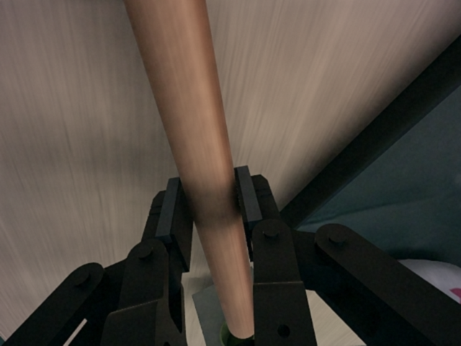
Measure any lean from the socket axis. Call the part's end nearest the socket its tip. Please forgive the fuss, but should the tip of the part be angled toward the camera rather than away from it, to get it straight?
No
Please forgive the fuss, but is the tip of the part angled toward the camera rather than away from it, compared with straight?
Yes
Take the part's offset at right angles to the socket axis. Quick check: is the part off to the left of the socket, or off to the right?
It's off to the right.
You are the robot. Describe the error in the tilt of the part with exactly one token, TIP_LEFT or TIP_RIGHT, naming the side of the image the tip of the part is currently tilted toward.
TIP_LEFT
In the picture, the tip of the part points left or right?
left
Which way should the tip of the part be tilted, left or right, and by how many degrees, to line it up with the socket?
Right, 2 degrees
